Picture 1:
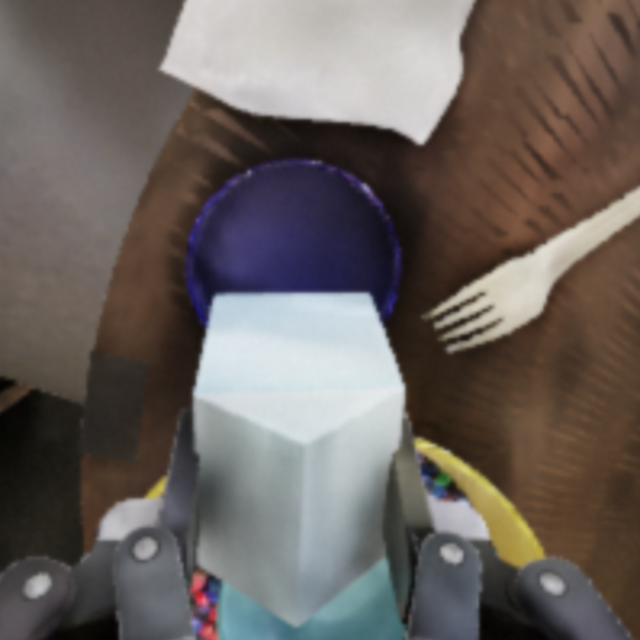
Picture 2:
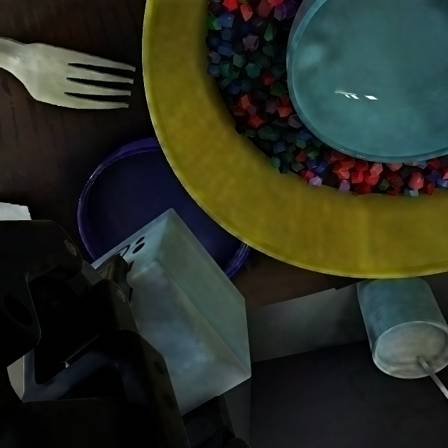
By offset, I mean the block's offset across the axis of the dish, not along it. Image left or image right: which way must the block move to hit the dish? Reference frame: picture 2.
Image left

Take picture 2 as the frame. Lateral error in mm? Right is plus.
4.5 mm

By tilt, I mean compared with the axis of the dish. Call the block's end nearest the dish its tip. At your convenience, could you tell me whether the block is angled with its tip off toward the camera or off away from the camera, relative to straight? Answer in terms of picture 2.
Away

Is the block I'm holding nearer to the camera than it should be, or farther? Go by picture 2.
It's nearer than it should be.

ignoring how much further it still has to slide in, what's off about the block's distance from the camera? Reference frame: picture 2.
it's too close

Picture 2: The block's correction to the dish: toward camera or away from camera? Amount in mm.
Away from camera, 17.5 mm.
